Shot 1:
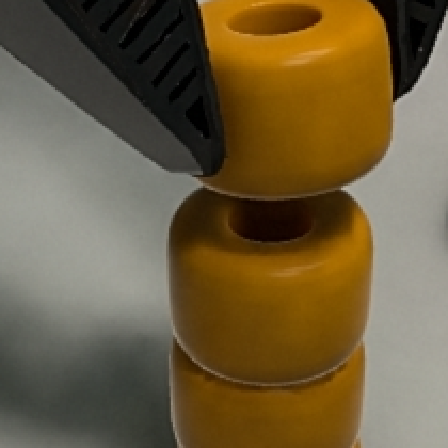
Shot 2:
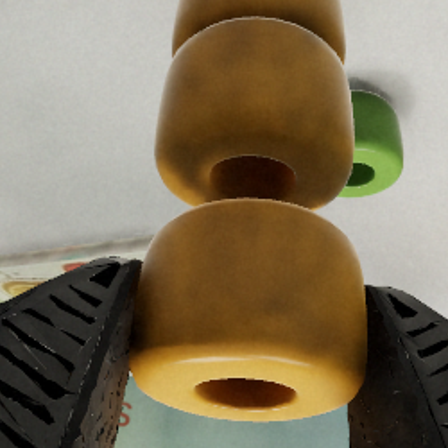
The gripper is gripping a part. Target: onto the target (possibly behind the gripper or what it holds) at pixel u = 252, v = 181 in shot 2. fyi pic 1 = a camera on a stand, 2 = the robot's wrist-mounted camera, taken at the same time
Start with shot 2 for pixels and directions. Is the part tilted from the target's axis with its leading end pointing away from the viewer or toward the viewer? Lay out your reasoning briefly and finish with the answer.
Leading end at (253, 254)
10 mm back along its center line: (249, 324)
If it were straight, that would be at (249, 328)
The difference has a component of 3.2 px toward the viewer
At about 2.31 px/mm, that's 3.2 / 2.31 = 1.4 mm
Its tail end leans asin(1.4 / 10) = 8° that way, so its leading end points away from the viewer
=> Away

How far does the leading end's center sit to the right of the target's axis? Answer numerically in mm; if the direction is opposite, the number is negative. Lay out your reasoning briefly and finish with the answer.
Leading end at (253, 254), target at (252, 181)
Gap along the axis ≈ 9.8 mm
Pushed straight on, it lands at (256, 190)
Its miss has a component of 4.8 px to the right
Scale that way ≈ 7.31 px/mm
Offset = 4.8 / 7.31 = 0.7 mm
=> 0.7

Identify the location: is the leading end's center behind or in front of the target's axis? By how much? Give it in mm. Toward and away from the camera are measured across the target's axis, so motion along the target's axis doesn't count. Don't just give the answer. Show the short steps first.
Shot 2: leading end at (253, 254), target at (252, 181)
Shot 1: leading end at (286, 158), target at (270, 216)
Let g be the gap along the axis, d the offset away from shot 2's camera, and s the offset to the right in shot 2
s ≈ 0.7 mm
In shot 2 it looks 9.5 mm out along the axis: 0.85 g + 0.52 d = 9.5
In shot 1 it looks 7.6 mm out along the axis: 0.84 g - 0.39 d + 0.38 s = 7.6
Solving: g = 9.8 mm, d = 2.3 mm
=> Behind, 2.3 mm
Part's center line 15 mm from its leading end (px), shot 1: (276, 48)
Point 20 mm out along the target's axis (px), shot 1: (272, 83)
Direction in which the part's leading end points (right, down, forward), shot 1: [0.07, 0.87, 0.50]
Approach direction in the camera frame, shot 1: [-0.04, 0.82, 0.58]
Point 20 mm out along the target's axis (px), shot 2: (244, 324)
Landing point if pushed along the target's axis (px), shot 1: (285, 221)

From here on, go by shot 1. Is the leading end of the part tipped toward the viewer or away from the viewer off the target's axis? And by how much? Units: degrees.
Toward, 6 deg

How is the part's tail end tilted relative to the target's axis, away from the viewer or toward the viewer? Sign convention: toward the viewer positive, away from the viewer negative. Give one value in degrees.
-6

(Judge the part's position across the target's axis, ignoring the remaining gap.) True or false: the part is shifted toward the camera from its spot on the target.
True

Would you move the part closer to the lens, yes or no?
No

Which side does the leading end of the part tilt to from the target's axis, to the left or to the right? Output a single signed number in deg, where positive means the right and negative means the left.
6

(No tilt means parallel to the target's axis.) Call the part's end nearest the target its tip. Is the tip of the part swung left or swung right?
It's swung right.
